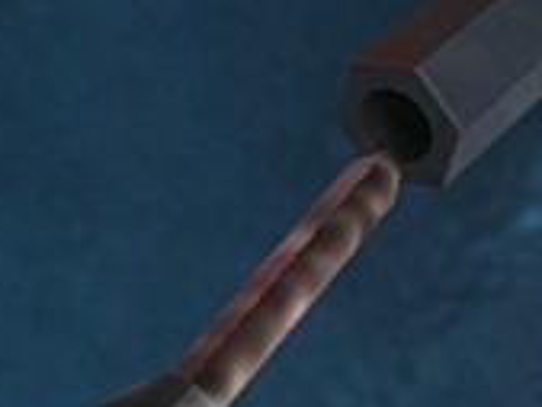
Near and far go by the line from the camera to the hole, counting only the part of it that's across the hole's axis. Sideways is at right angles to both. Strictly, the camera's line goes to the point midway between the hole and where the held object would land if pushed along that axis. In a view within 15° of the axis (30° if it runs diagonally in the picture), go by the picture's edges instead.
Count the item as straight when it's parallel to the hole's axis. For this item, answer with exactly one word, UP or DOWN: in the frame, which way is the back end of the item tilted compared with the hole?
DOWN
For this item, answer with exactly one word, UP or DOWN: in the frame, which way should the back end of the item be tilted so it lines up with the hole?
UP
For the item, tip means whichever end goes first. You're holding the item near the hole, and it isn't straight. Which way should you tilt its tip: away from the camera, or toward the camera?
toward
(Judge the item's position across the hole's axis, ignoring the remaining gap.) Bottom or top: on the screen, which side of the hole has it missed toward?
bottom
